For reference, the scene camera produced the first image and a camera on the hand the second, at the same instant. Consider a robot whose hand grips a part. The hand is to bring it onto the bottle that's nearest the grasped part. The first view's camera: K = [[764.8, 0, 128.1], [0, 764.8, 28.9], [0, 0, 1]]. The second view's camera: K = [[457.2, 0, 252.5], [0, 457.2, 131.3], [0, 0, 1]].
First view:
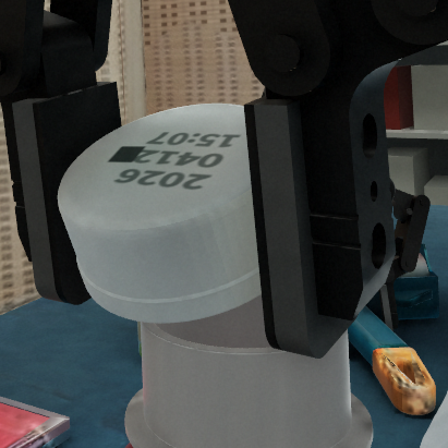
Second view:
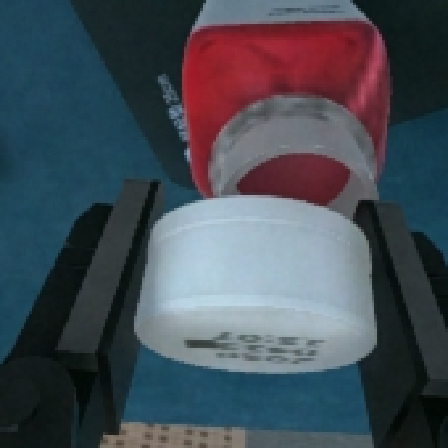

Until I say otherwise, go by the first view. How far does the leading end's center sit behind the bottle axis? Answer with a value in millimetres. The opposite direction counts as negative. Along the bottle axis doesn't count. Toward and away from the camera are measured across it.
3.9

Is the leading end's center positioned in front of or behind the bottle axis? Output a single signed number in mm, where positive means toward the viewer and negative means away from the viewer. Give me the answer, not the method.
-3.9

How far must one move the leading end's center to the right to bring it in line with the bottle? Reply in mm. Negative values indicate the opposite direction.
7.5

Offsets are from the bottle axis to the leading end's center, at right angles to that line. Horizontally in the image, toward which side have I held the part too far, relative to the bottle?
The left.

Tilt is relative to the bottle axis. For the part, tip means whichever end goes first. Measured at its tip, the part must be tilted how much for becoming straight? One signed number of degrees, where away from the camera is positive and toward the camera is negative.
-21.0°

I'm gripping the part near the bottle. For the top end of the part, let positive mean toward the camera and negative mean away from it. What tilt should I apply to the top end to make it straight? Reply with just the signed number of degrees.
-21.0

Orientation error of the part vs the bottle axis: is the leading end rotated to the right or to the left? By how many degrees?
12.3° right
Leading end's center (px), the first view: (194, 241)
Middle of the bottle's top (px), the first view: (241, 311)
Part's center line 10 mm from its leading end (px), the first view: (178, 192)
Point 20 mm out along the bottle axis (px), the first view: (236, 191)
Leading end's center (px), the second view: (258, 250)
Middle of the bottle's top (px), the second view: (298, 216)
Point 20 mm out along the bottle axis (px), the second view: (308, 289)
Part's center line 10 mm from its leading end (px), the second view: (256, 304)
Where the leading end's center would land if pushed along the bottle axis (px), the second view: (258, 214)
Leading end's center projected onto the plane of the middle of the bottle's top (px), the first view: (197, 304)

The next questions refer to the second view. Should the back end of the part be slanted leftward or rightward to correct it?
It should be slanted rightward.

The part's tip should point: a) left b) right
a

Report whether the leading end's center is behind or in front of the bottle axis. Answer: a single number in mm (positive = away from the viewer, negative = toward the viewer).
-1.0

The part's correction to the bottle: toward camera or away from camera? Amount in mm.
Away from camera, 1.0 mm.
